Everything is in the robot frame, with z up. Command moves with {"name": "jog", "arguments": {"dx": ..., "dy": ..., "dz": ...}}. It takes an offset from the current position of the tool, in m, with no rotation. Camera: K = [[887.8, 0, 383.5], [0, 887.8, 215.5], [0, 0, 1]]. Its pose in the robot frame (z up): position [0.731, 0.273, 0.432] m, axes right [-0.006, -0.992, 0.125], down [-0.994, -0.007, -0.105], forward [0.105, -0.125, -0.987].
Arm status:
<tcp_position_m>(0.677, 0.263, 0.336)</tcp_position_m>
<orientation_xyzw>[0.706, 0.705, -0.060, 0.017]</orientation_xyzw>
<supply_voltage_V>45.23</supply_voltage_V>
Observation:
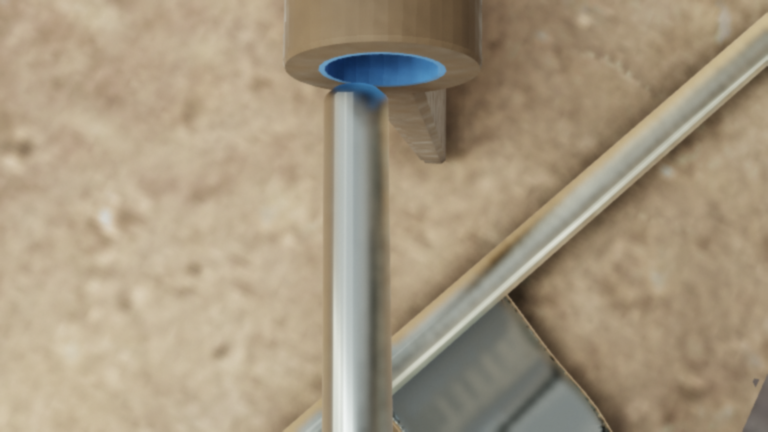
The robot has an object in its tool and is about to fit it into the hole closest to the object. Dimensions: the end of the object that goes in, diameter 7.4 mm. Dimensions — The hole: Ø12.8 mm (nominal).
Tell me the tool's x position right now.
0.677 m
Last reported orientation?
[0.706, 0.705, -0.060, 0.017]
